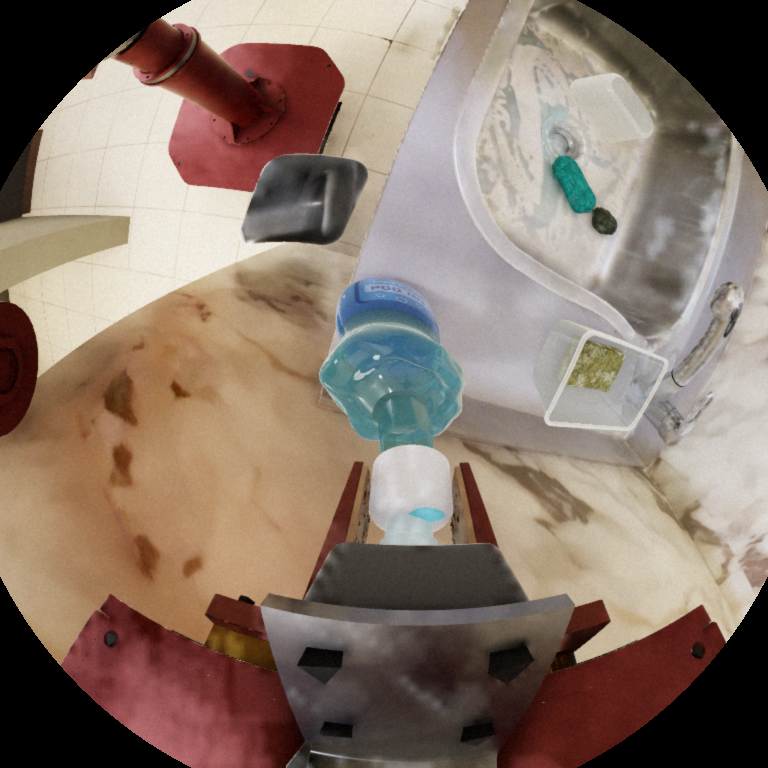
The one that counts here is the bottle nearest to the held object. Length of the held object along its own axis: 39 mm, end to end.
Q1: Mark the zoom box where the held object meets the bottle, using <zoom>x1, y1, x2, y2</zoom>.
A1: <zoom>290, 380, 500, 590</zoom>
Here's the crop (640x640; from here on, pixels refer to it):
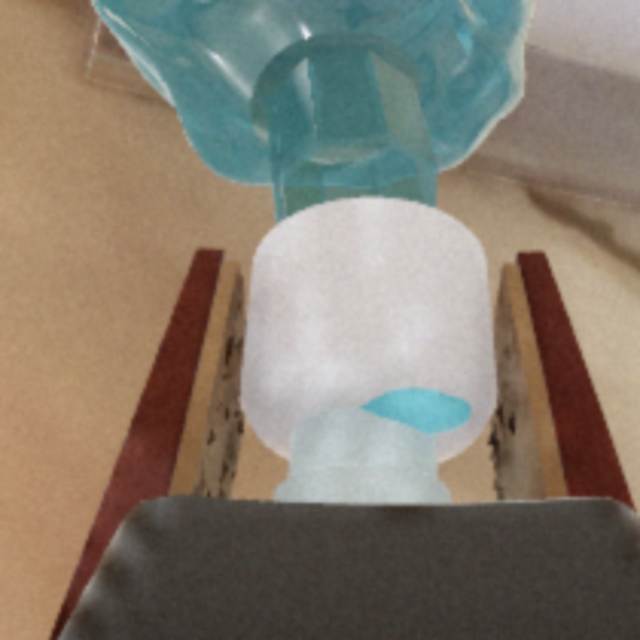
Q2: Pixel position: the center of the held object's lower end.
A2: [369, 275]
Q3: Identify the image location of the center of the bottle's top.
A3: [356, 199]
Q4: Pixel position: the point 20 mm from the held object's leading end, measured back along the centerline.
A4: [368, 405]
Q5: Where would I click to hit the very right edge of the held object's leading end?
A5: [486, 265]
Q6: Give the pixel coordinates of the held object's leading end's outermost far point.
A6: [380, 338]
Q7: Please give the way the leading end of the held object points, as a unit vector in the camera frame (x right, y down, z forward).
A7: [0.06, -0.59, 0.81]
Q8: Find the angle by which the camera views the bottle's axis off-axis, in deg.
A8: 44 deg
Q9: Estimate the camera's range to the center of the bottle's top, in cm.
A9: 13.2 cm
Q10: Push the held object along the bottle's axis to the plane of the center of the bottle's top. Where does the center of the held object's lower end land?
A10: [356, 197]
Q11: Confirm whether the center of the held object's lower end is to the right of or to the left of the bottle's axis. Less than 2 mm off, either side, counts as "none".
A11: none
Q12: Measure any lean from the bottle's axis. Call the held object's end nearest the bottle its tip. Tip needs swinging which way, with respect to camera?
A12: Away from the camera.
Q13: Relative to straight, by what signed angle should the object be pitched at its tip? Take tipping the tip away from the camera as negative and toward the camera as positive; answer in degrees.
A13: -3°
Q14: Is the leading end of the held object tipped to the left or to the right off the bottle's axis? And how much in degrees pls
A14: right, 8 deg
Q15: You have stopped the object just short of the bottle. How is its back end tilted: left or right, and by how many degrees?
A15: Left, 8°
